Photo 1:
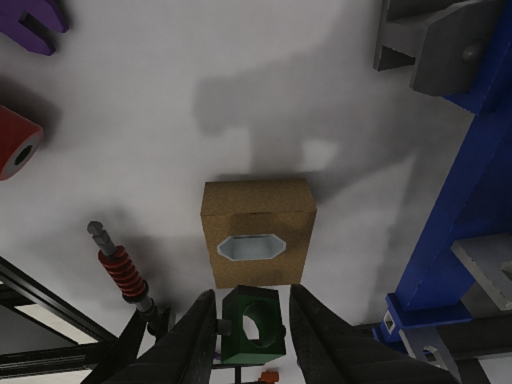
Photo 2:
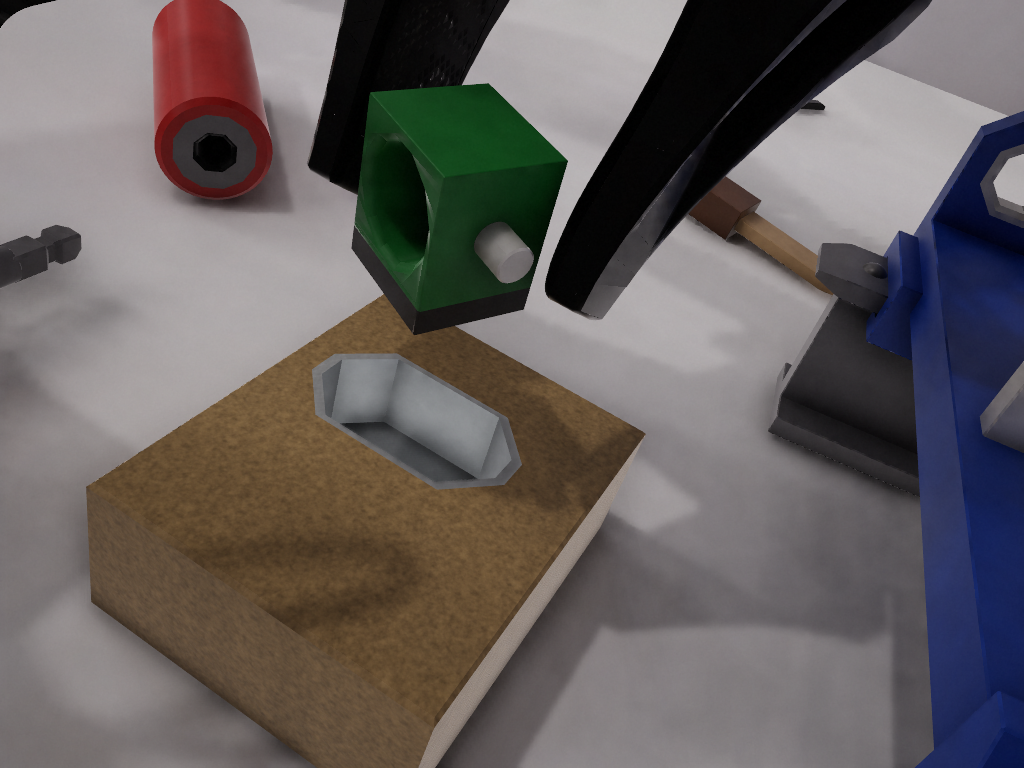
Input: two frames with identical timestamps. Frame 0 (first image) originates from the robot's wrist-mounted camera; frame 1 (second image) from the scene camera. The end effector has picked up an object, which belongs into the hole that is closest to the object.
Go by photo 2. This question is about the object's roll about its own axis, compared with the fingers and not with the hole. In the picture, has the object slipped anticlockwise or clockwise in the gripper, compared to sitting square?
clockwise
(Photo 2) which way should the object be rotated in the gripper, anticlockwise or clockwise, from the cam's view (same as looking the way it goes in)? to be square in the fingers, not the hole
anticlockwise
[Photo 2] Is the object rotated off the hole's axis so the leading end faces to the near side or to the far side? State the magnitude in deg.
5° to the far side
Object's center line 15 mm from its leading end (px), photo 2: x=453, y=200
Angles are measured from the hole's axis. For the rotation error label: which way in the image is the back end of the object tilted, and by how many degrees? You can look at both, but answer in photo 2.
Left, 2°
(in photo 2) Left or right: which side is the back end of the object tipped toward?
Left
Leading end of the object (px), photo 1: x=249, y=294
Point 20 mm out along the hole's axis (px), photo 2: x=438, y=327
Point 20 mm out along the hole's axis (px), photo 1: x=253, y=278
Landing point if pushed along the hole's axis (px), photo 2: x=404, y=410
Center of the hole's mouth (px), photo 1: x=251, y=248
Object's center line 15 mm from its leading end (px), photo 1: x=251, y=327
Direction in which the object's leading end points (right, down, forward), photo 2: [-0.22, 0.70, 0.68]
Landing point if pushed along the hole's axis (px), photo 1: x=247, y=248
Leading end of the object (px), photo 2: x=437, y=280
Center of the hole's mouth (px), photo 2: x=415, y=416
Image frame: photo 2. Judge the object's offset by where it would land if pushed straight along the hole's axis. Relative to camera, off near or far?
Far
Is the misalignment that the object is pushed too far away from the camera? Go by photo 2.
Yes
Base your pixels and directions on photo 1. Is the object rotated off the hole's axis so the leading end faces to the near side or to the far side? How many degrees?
5° to the near side
